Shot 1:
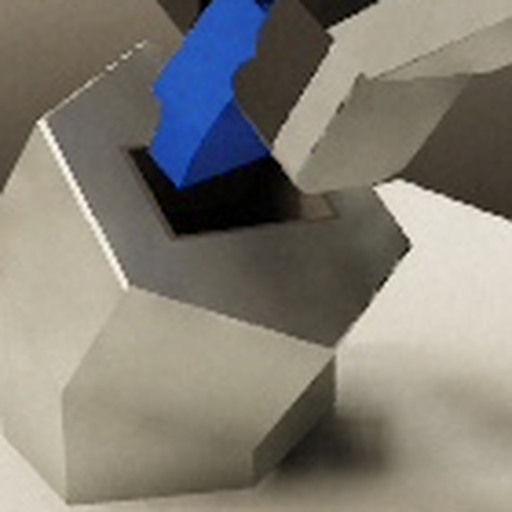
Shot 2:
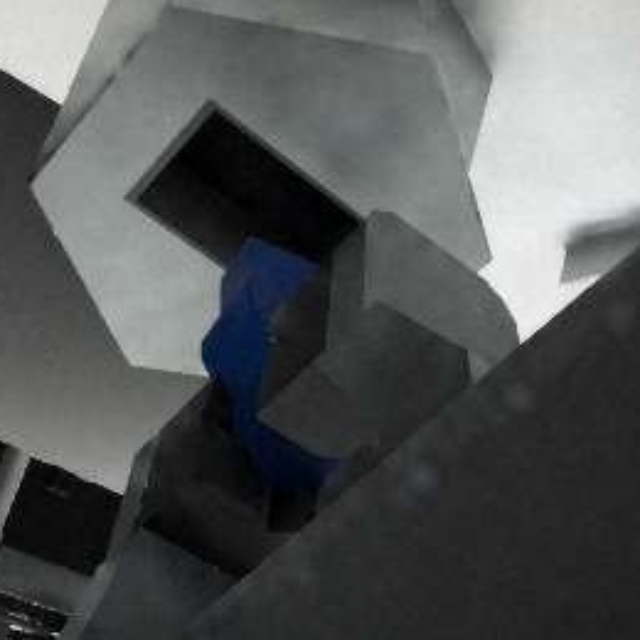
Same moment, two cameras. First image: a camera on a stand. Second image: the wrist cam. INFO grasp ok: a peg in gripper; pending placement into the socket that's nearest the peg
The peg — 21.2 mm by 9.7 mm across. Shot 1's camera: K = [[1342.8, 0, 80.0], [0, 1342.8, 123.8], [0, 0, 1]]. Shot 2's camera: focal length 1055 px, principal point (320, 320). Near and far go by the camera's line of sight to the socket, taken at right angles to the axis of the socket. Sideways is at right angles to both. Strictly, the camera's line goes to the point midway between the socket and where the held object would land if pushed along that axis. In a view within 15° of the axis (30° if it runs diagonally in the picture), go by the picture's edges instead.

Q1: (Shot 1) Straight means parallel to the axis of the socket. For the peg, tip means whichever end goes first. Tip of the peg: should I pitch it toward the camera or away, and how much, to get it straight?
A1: Toward, 3°

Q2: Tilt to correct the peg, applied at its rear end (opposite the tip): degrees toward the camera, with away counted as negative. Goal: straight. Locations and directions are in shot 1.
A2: -3°

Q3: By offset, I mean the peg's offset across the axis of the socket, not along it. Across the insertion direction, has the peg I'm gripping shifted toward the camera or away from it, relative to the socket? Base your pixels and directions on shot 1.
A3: It has shifted toward the camera.

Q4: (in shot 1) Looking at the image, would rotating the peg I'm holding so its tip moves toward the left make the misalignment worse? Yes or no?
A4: No

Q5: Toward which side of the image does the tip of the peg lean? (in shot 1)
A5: Right

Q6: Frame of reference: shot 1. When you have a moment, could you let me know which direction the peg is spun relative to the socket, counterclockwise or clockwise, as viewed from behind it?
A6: Counterclockwise

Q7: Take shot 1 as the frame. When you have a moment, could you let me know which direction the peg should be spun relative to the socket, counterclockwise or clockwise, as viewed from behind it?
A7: Clockwise

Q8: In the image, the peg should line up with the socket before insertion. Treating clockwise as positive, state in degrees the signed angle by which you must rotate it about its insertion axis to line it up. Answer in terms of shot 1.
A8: +10°

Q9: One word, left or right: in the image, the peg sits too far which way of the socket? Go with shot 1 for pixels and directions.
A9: left
